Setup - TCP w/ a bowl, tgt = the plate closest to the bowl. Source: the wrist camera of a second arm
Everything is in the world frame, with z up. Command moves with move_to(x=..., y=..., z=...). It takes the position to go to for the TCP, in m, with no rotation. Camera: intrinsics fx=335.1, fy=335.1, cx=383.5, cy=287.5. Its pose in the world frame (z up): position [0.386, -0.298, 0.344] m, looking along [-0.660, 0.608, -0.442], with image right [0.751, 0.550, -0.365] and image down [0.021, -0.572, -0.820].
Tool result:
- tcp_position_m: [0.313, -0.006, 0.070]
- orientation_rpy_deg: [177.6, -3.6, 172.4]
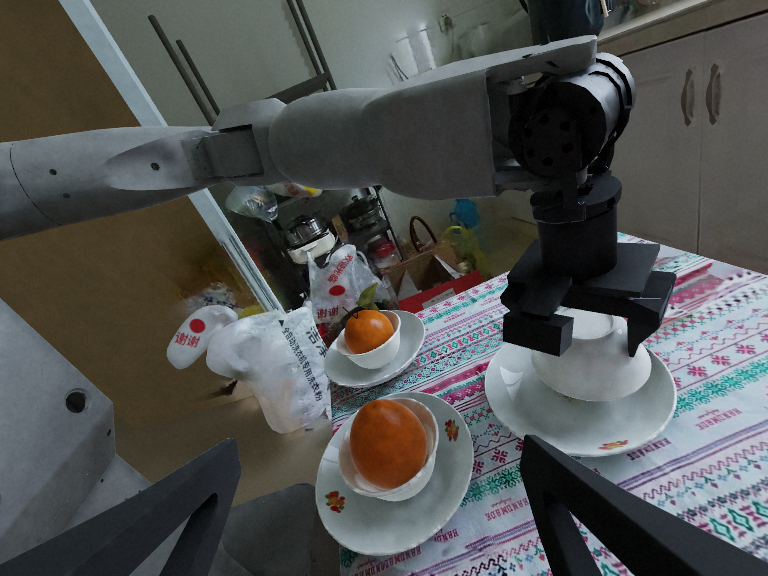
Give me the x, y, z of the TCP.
[0.313, -0.006, 0.070]

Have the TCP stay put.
move_to(x=0.313, y=-0.006, z=0.070)
